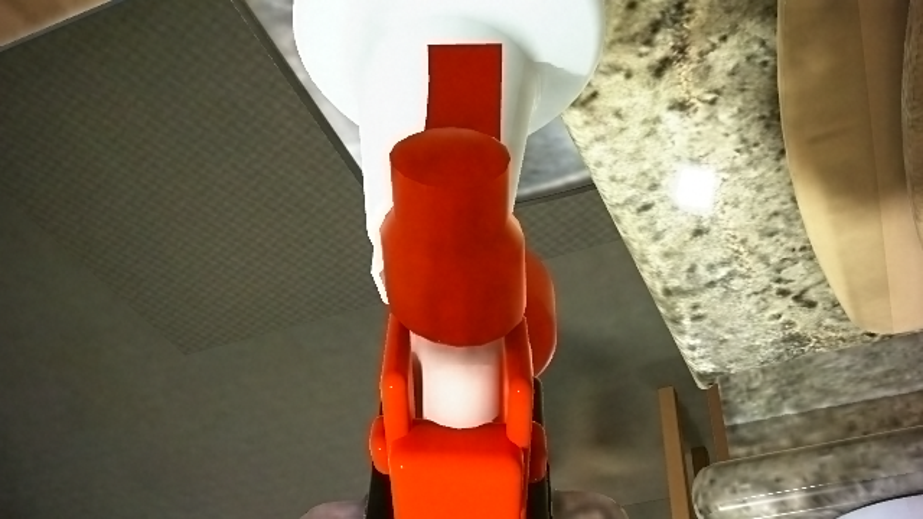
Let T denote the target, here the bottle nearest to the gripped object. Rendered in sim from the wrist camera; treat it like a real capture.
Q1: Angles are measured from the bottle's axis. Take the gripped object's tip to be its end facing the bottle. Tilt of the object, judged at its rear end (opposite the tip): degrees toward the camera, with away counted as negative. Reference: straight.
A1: 13°

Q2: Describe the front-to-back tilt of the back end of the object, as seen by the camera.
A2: Leaning toward the camera

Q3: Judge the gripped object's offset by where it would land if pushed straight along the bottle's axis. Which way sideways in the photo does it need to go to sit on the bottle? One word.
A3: left

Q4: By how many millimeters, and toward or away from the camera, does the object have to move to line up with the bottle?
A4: 3.3 mm away from the camera.
